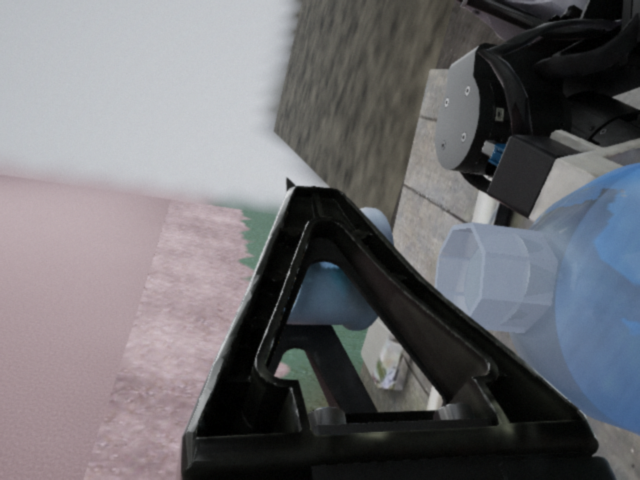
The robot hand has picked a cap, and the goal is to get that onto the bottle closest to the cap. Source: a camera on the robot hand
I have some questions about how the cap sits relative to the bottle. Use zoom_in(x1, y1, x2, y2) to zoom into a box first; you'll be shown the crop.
zoom_in(290, 170, 580, 460)
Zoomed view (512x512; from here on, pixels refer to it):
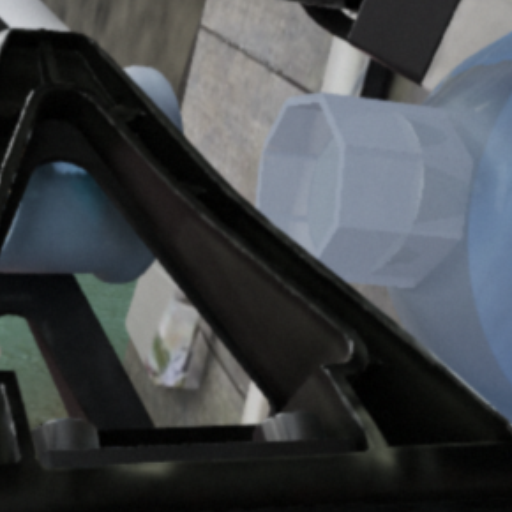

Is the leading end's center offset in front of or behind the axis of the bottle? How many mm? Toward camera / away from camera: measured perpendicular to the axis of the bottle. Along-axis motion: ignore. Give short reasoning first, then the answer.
Leading end at [128, 174], bottle at [295, 183]
Gap along the axis ≈ 22.7 mm
Pushed straight on, it lands at [266, 192]
Its miss has a component of 28.0 px away from the viewer
Scale that way ≈ 2.97 px/mm
Offset = 28.0 / 2.97 = 9.4 mm
=> Behind, 9.4 mm

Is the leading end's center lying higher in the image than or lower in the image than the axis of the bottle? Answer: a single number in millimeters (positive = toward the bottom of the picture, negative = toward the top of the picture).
2.0

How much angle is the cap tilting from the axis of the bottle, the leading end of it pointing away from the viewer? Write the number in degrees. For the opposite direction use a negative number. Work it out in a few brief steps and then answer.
Leading end at [128, 174]
10 mm back along its center line: [67, 167]
If it were straight, that would be at [64, 166]
The difference has a component of 2.2 px toward the viewer
At about 1.64 px/mm, that's 2.2 / 1.64 = 1.3 mm
Its back end leans asin(1.3 / 10) = 7° that way, so its leading end points away from the viewer
=> 7
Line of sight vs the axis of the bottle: 63°
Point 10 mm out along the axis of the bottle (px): [232, 174]
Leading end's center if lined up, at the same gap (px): [150, 163]
